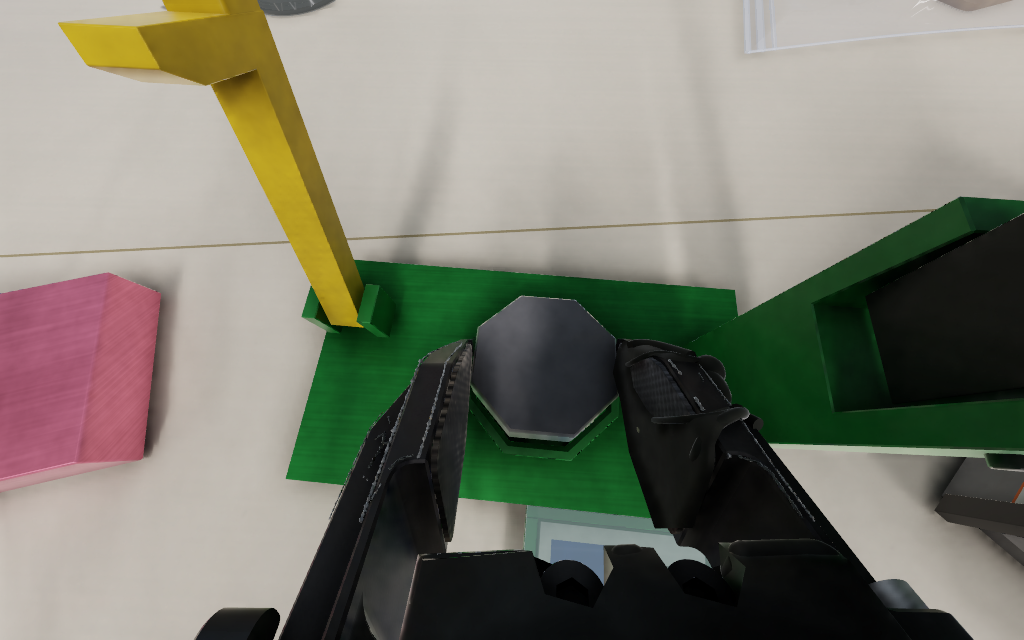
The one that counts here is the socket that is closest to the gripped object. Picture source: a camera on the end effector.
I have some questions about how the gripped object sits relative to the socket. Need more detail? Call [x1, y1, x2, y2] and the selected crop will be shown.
[440, 250, 670, 480]
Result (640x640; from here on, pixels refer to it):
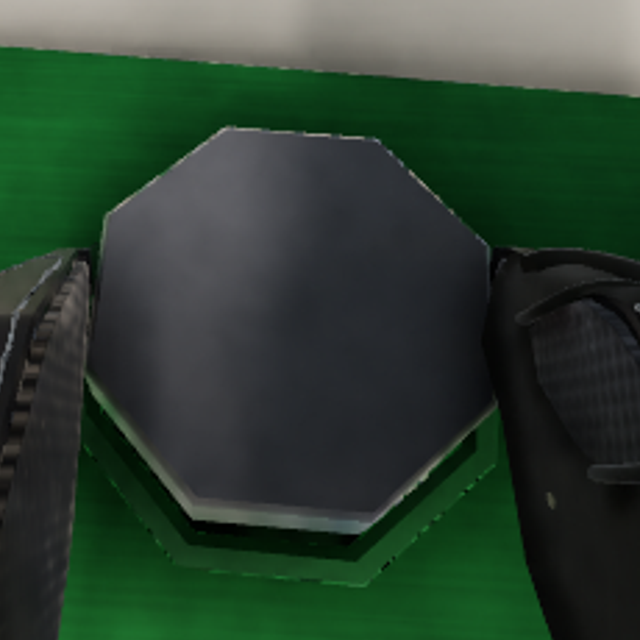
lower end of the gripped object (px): [284, 336]
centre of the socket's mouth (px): [284, 351]
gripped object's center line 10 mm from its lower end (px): [292, 309]
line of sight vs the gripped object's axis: 18 degrees
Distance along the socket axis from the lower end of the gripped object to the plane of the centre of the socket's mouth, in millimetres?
Unclear when looking along the axis: about 1 to 14 mm. A look from the side would settle it.
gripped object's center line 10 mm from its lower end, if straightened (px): [290, 320]
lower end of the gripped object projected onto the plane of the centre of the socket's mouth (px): [279, 347]
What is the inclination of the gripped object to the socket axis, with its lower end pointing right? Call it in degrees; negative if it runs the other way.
-1
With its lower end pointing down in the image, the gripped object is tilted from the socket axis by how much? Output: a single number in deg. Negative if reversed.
+7
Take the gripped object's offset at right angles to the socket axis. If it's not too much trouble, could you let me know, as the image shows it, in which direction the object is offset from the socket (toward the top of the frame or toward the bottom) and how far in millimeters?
Toward the top of the frame, 0.6 mm
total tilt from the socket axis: 7 degrees
